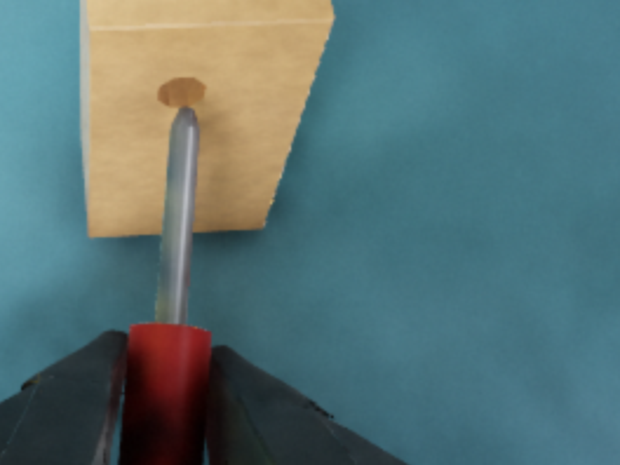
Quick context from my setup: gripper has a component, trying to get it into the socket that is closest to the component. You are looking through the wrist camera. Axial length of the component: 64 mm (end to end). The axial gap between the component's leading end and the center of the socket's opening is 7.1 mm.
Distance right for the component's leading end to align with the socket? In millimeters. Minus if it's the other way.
-0.5
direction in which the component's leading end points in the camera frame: [0.08, -0.98, 0.20]
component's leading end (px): (186, 108)
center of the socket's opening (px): (181, 92)

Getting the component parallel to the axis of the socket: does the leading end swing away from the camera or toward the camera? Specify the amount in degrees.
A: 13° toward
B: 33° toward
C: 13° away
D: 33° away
C

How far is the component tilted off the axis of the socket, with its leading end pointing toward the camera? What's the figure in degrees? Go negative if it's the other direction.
13
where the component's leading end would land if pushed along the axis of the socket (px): (182, 75)

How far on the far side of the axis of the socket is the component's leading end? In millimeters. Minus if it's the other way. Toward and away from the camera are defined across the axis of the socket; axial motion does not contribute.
-4.8

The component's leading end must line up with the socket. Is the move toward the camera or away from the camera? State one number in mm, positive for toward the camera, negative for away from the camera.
-4.8
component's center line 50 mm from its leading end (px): (164, 404)
